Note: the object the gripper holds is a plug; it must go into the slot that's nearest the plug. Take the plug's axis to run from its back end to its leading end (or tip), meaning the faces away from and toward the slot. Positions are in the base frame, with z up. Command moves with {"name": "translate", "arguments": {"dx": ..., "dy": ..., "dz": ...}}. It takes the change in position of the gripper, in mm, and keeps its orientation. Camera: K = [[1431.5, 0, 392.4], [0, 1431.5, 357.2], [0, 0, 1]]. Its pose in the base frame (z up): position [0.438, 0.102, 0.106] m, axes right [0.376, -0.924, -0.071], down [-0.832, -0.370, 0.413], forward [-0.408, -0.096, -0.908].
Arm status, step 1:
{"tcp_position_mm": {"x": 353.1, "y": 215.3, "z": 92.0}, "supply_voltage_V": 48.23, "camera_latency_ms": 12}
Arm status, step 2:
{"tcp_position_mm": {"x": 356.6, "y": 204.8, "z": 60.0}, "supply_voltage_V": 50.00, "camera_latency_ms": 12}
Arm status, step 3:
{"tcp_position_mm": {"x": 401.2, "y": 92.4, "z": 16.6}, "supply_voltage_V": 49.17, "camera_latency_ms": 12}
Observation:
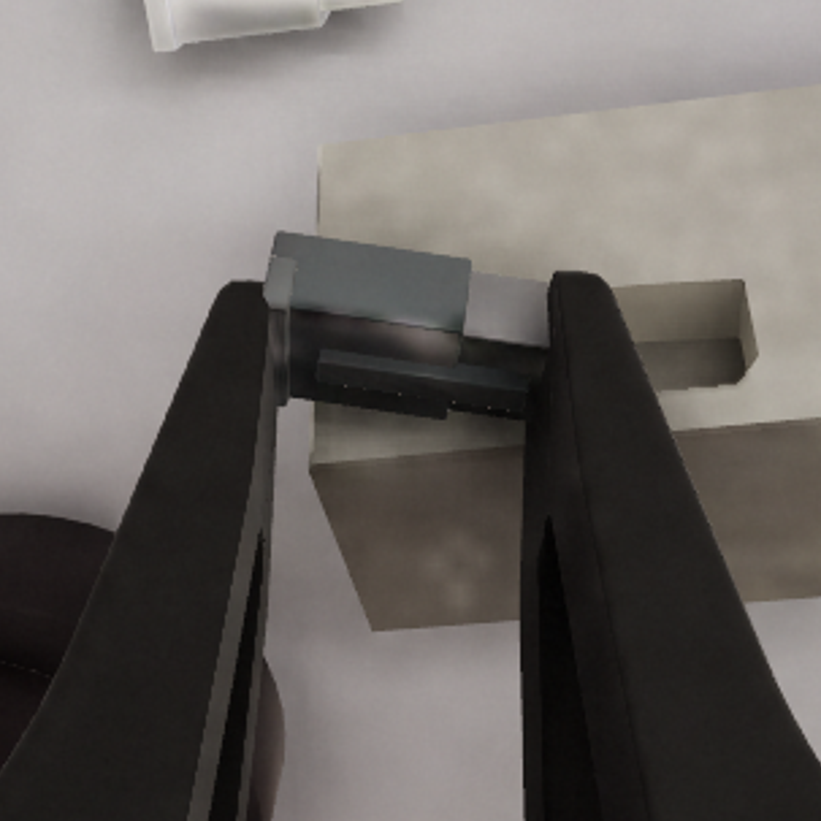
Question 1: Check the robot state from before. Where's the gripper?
{"x": 401.2, "y": 92.4, "z": 16.6}
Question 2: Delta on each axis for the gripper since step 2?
{"x": 44.6, "y": -112.4, "z": -43.4}
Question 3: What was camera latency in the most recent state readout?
12 ms
